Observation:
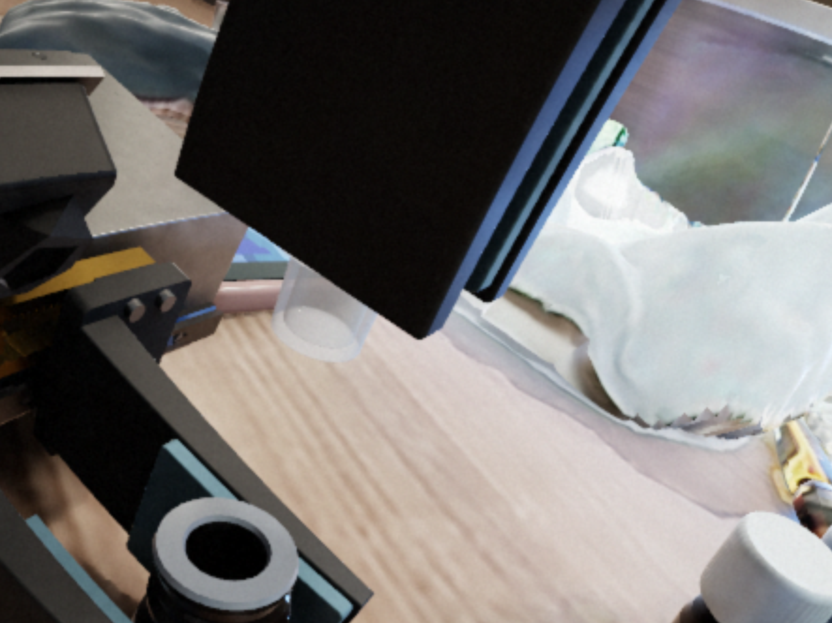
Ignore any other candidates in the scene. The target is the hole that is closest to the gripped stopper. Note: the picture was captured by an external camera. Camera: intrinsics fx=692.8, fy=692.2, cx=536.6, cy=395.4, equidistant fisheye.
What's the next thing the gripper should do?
Tilt the gripped stopper's top 4° left, pivoting on its bottom. Move the gripped stopper 4.3 mm left and 2.0 mm toward the camera. Then slide it straight in.
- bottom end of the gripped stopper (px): (315, 335)
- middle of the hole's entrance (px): (227, 546)
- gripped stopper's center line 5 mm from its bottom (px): (331, 294)
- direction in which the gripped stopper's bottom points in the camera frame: [-0.46, 0.79, 0.41]
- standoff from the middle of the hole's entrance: 30.6 mm
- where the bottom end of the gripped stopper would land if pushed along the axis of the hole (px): (261, 543)
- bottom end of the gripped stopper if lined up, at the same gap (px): (274, 332)
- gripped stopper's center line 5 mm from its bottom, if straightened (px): (328, 293)
